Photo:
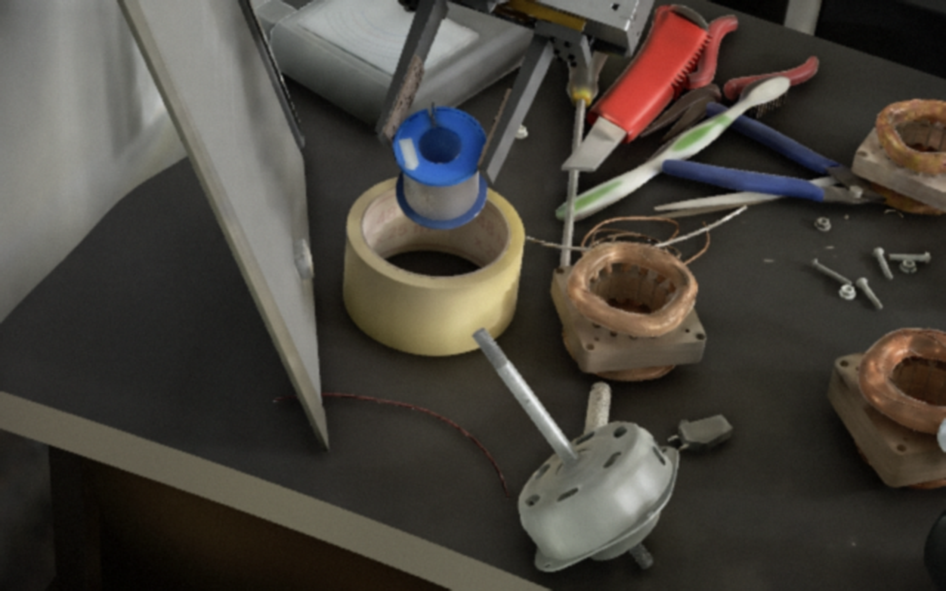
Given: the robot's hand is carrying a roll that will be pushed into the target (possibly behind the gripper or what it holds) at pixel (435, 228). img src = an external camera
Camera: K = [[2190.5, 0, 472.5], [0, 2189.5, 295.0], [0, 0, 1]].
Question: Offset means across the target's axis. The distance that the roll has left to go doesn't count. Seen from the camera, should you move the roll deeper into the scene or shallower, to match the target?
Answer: Shallower

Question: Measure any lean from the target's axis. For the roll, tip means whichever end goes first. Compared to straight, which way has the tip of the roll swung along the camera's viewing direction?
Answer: Away from the camera

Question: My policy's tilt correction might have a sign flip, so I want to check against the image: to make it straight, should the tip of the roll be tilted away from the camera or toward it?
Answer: The tip should be tilted toward the camera.

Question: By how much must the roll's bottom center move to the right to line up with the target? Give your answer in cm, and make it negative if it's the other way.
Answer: -0.09

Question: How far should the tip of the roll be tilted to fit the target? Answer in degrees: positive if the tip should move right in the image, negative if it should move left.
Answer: -4°

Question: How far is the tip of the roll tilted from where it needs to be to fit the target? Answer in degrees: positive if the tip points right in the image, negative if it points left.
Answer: +4°
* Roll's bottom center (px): (441, 191)
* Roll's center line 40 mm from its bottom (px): (440, 149)
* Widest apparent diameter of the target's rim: 146 px
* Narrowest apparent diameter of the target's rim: 93 px
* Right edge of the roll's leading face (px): (487, 194)
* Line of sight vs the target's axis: 50°
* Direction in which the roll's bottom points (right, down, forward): [0.00, 0.50, 0.86]
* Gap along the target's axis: 2.26 cm
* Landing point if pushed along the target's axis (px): (438, 223)
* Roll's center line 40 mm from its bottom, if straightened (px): (447, 132)
